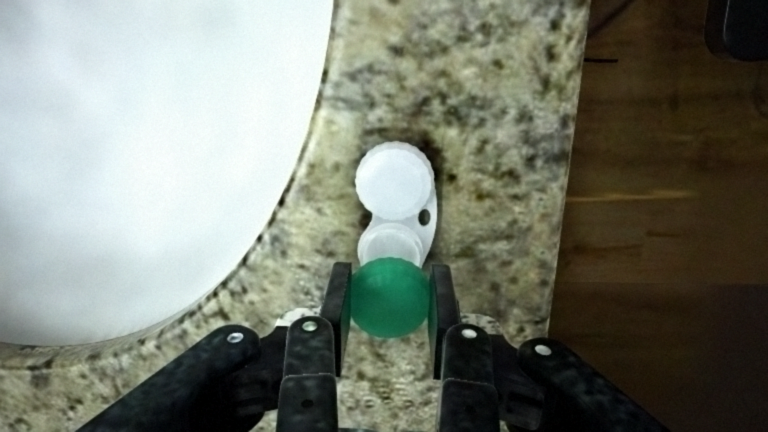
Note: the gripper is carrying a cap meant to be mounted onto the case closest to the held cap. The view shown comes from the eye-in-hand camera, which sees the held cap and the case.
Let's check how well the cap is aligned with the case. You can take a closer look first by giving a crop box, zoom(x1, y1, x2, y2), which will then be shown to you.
zoom(310, 200, 470, 360)
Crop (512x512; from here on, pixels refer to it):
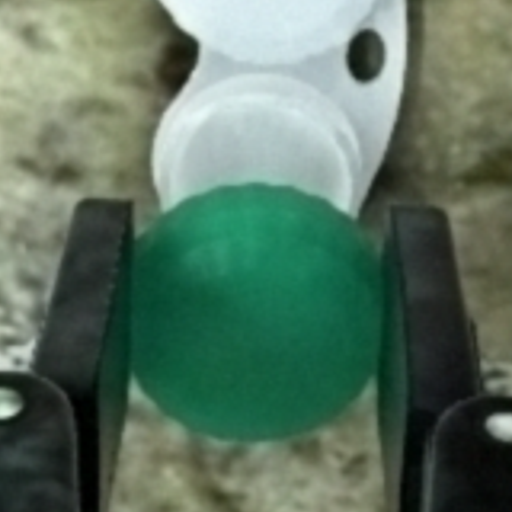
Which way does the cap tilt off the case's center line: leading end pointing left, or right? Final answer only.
Left
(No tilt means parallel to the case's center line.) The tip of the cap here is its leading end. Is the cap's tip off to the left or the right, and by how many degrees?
The left, 4.5°
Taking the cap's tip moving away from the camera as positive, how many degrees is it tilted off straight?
-6.1°
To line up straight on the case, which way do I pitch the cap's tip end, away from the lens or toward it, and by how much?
Away from the lens, 6.1°
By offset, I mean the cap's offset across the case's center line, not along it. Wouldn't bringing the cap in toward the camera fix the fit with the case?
Yes
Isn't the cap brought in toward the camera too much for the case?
No
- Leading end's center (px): x=251, y=296
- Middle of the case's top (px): x=259, y=188
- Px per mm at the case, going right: 7.6
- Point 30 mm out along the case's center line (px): x=252, y=300
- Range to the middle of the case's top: 19.2 cm
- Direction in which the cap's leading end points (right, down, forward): [-0.03, -0.43, 0.90]
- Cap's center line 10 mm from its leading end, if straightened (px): x=249, y=340
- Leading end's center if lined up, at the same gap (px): x=254, y=266
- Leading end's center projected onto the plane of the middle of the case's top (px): x=257, y=216
